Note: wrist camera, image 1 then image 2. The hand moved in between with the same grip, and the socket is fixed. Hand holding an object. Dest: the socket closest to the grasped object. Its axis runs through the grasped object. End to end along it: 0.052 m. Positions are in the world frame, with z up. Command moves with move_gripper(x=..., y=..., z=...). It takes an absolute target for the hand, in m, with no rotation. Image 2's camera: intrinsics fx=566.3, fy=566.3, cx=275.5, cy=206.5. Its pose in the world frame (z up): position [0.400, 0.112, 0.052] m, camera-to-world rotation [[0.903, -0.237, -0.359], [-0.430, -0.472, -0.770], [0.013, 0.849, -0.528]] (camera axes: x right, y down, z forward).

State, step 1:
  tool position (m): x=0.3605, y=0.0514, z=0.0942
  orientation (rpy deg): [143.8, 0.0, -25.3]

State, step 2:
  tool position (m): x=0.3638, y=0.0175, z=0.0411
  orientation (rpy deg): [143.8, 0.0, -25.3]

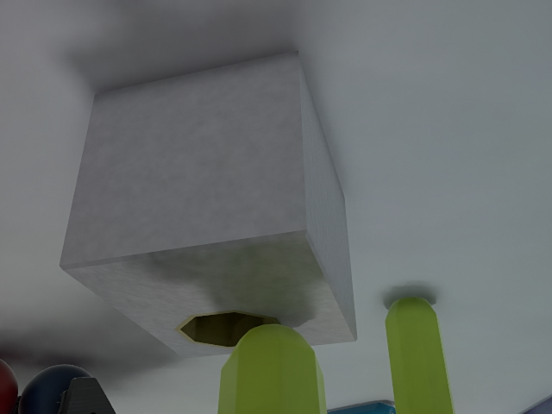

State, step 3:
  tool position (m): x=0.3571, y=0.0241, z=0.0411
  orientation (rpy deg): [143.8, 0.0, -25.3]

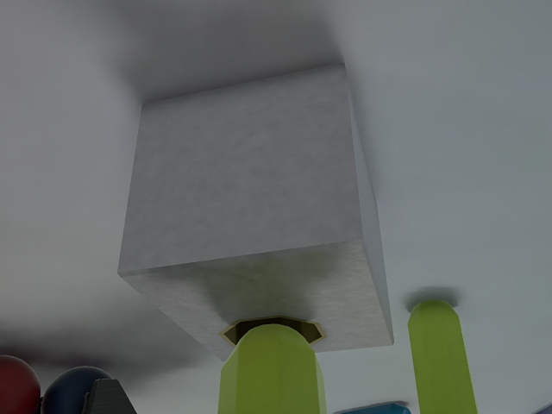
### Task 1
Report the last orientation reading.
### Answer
[143.8, 0.0, -25.3]
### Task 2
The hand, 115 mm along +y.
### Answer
move_gripper(x=0.3571, y=0.1391, z=0.0411)
